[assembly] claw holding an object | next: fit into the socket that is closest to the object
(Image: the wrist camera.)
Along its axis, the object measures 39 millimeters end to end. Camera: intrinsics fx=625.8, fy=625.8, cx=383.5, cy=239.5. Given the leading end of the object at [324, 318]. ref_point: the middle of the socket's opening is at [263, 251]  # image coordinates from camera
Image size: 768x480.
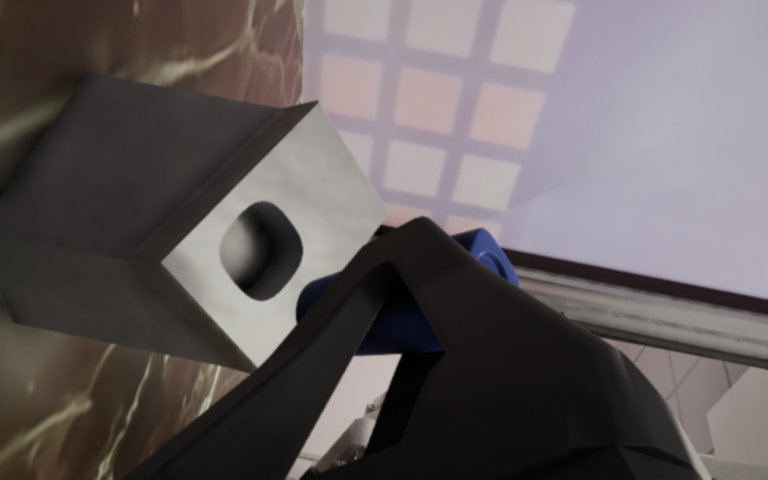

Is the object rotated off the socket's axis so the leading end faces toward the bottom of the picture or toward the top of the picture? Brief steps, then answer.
Leading end at [324, 318]
20 mm back along its center line: [401, 302]
If it were straight, that would be at [396, 328]
The difference has a component of 26.4 px toward the top of the picture
At about 5.56 px/mm, that's 26.4 / 5.56 = 4.7 mm
Its rear end leans asin(4.7 / 20) = 14° that way, so its leading end points toward the bottom of the picture
Answer: Down
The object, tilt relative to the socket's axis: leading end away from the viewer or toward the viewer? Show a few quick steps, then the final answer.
If it were straight, the object would be seen about 41° from end-on
It's seen about 46° from end-on
Its rear end leans 46 - 41 = 5° away from the viewer, so its leading end points toward the viewer
Answer: Toward
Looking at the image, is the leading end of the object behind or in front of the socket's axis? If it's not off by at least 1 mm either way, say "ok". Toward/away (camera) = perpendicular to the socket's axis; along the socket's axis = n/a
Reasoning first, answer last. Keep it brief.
Leading end at [324, 318], socket at [263, 251]
Gap along the axis ≈ 29.0 mm
Pushed straight in, it lands at [244, 306]
Its miss has a component of 13.3 px toward the viewer
Scale that way ≈ 3.56 px/mm
Offset = 13.3 / 3.56 = 3.7 mm
Answer: In front
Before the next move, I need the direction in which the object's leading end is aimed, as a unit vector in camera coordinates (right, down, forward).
[-0.76, 0.22, 0.61]
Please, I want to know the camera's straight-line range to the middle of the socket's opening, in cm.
15.3 cm
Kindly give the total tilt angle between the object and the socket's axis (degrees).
14°
